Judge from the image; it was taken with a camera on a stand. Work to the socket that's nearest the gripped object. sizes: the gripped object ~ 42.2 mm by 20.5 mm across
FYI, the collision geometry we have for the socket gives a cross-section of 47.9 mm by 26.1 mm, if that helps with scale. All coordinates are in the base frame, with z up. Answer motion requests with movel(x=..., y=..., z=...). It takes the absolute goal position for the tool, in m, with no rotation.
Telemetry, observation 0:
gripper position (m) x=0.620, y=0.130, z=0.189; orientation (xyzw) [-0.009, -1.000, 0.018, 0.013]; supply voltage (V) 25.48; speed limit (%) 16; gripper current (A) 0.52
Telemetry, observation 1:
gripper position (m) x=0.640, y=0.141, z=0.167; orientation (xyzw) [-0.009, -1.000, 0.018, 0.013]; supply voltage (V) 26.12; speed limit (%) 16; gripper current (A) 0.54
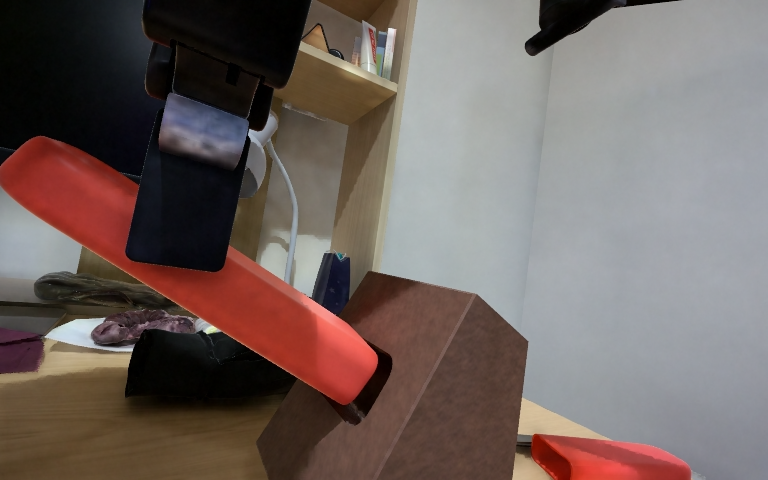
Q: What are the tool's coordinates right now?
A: x=0.640, y=0.141, z=0.167
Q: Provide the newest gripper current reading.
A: 0.54 A
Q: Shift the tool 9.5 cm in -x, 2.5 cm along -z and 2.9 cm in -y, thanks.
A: movel(x=0.545, y=0.112, z=0.142)
